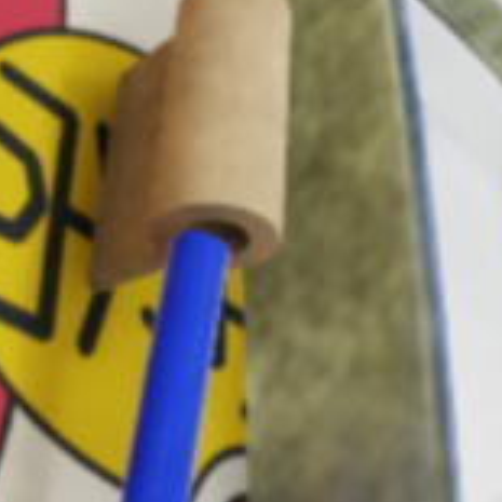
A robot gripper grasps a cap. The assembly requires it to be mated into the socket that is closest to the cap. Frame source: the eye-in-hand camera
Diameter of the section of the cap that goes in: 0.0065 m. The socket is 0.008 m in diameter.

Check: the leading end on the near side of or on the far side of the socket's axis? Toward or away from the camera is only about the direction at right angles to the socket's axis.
Near side
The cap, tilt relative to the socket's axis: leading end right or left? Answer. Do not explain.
Right
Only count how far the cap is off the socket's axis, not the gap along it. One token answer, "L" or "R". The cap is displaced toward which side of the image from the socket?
L
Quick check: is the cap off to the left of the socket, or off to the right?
It's off to the left.
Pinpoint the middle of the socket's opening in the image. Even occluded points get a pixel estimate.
x=214, y=238
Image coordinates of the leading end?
x=200, y=244
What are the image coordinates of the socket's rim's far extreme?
x=212, y=256
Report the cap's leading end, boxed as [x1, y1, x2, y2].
[170, 230, 229, 258]
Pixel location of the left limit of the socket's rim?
x=178, y=235
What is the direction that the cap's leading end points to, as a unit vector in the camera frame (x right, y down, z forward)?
[0.13, -0.91, 0.39]
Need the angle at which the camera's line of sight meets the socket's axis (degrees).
59 degrees
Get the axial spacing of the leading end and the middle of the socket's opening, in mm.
2.3 mm
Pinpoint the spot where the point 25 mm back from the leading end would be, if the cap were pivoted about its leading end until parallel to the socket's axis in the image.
x=182, y=465
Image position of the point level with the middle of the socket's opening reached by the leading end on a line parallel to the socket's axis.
x=201, y=226
